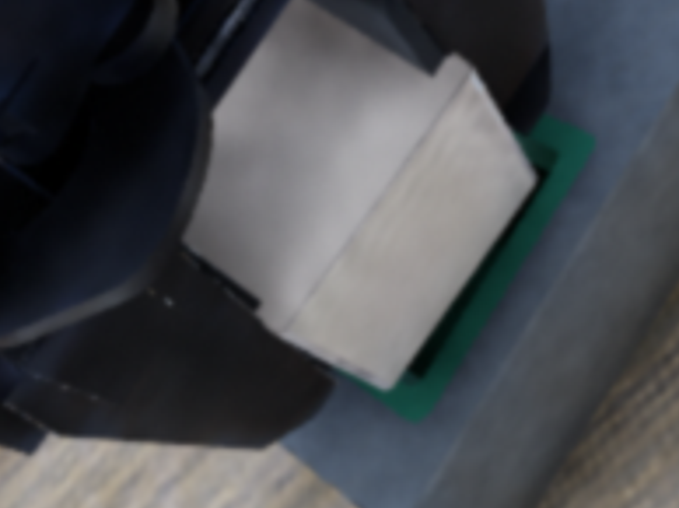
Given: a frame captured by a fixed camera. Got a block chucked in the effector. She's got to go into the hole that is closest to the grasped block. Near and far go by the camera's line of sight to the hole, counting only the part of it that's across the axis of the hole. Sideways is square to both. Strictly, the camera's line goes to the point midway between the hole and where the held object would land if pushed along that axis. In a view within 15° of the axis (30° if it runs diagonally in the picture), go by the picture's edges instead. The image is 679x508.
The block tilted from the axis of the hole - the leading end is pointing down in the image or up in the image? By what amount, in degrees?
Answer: Down, 6.0 degrees
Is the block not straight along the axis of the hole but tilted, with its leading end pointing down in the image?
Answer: Yes
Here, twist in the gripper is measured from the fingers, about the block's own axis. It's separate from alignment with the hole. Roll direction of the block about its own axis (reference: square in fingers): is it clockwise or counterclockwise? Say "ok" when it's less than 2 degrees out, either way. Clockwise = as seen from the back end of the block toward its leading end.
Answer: ok
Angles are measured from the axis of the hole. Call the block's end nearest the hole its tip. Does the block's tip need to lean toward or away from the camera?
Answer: It needs to lean toward the camera.
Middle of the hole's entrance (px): x=393, y=218
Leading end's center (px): x=364, y=224
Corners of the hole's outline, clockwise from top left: x=374, y=64, x=562, y=153, x=414, y=391, x=247, y=275
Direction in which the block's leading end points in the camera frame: [0.40, 0.28, 0.87]
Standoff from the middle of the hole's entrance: 6.0 mm
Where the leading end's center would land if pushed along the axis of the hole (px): x=389, y=239
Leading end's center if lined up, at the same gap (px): x=368, y=202
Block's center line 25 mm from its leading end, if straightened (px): x=238, y=146
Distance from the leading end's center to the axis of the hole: 2.7 mm
